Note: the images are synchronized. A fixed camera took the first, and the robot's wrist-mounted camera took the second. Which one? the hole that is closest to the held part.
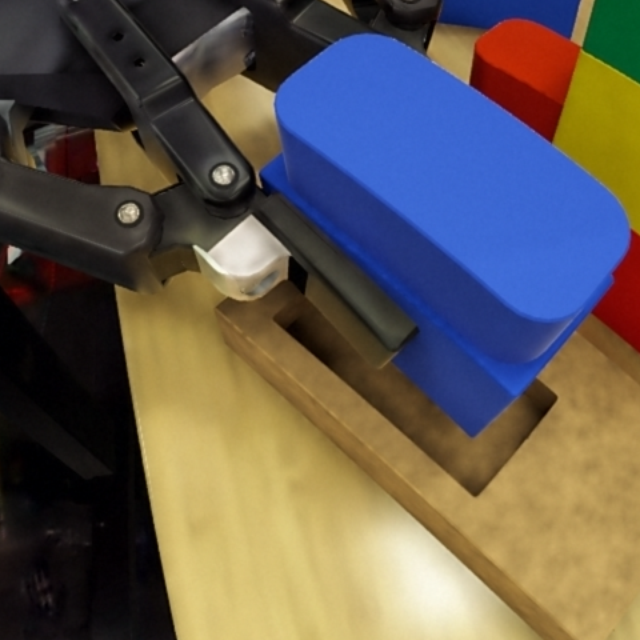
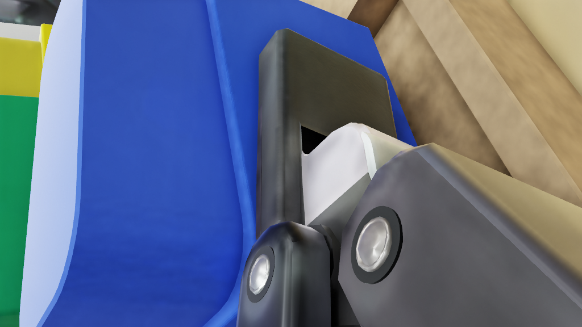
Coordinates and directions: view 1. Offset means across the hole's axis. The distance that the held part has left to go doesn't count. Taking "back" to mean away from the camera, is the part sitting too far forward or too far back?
too far back

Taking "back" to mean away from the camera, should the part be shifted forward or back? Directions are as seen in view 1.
forward

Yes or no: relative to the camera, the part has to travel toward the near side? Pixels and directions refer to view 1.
Yes

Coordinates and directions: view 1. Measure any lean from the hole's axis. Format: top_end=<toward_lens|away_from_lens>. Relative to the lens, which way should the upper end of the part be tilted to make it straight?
top_end=away_from_lens

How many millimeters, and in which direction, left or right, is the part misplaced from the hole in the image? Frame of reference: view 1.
2.5 mm, left

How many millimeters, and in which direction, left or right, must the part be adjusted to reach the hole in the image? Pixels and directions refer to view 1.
2.5 mm, right
